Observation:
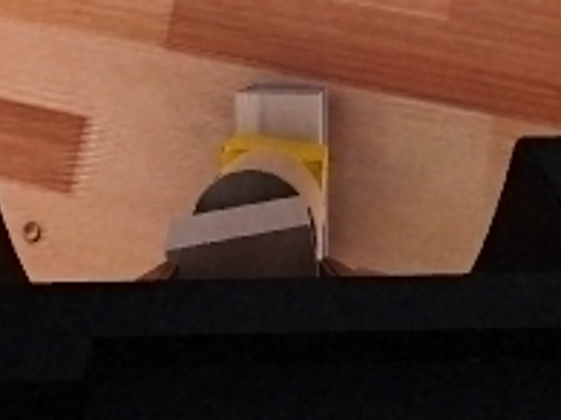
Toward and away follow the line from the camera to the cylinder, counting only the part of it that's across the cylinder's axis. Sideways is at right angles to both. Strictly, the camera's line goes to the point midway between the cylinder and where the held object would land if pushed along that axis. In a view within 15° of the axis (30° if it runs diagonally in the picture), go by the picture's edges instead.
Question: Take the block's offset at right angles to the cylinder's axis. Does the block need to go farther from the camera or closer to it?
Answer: Closer to the camera, by 4.1 mm.

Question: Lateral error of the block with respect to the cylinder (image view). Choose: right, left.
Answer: Right

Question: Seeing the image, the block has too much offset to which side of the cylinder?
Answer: The right

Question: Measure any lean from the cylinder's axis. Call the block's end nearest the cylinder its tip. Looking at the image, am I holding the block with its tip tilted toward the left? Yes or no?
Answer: Yes

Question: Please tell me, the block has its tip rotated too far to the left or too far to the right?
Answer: Too far to the left.

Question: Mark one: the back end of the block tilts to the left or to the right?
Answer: right
